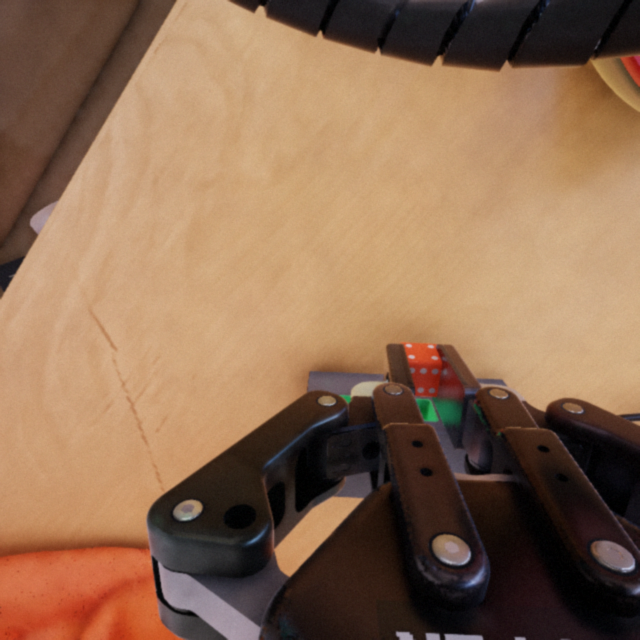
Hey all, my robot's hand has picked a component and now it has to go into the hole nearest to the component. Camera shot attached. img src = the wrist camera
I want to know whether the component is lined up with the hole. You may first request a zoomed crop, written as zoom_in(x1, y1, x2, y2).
zoom_in(340, 300, 490, 450)
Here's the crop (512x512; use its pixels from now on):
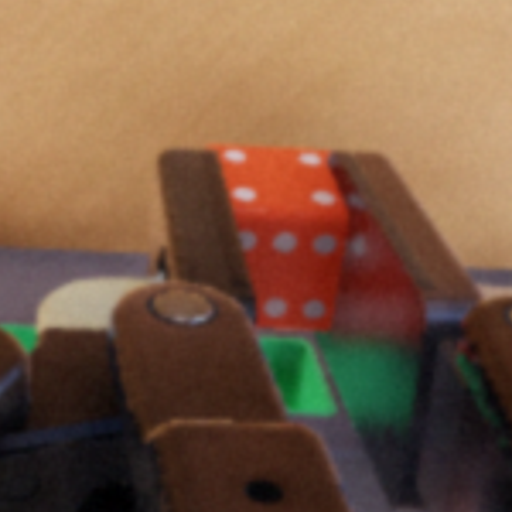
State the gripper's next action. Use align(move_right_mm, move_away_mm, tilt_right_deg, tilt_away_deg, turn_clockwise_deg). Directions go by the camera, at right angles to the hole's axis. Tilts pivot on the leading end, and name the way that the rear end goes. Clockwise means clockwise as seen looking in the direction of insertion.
align(-0.4, 4.5, -1, 7, -1)
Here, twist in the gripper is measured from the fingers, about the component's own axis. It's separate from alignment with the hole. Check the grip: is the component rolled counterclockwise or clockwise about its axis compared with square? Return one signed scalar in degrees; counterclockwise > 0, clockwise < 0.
-1.3
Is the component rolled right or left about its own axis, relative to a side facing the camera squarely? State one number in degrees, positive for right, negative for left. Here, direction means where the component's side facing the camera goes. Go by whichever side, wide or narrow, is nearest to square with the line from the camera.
12.2
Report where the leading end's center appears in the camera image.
(261, 294)
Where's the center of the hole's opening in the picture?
(249, 372)
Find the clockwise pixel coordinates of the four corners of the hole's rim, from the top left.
(173, 335), (304, 341), (331, 412), (189, 405)
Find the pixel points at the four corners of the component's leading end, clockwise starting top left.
(186, 253), (318, 259), (343, 338), (200, 331)
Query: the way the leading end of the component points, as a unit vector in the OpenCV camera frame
[-0.02, 0.90, 0.44]
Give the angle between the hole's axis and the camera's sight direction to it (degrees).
60.6 deg
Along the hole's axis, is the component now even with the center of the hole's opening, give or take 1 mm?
no
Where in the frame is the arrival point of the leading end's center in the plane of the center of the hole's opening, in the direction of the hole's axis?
(250, 392)
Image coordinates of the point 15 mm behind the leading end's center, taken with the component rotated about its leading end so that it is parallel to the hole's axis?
(275, 171)
